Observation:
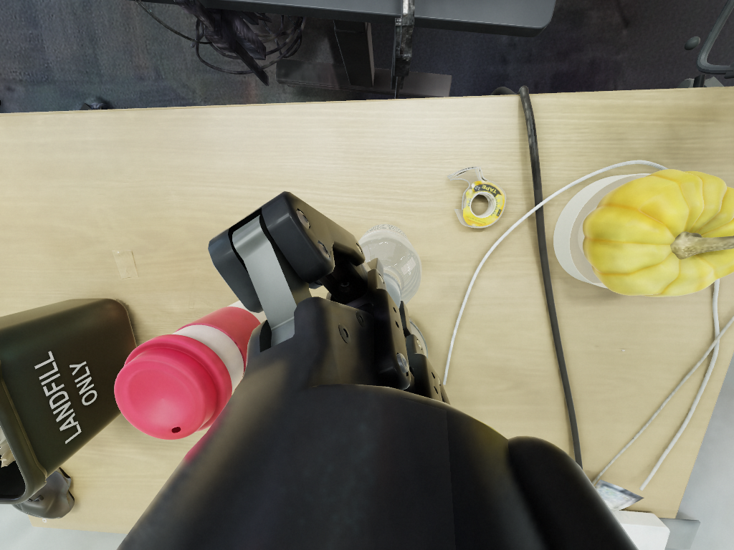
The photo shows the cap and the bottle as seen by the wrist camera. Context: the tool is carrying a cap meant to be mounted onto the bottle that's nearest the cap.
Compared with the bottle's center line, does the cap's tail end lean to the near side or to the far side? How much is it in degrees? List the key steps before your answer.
If it were straight, the cap would be seen about 18° from end-on
It's seen about 23° from end-on
Its tail end leans 23 - 18 = 5° to the far side, so its leading end points to the near side
=> far side, 5°
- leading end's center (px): (377, 294)
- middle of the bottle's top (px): (381, 287)
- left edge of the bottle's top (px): (363, 285)
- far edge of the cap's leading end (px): (375, 315)
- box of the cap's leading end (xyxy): [354, 271, 401, 315]
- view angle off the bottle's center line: 17°
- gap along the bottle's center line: 15.1 mm
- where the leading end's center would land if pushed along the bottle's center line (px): (378, 287)
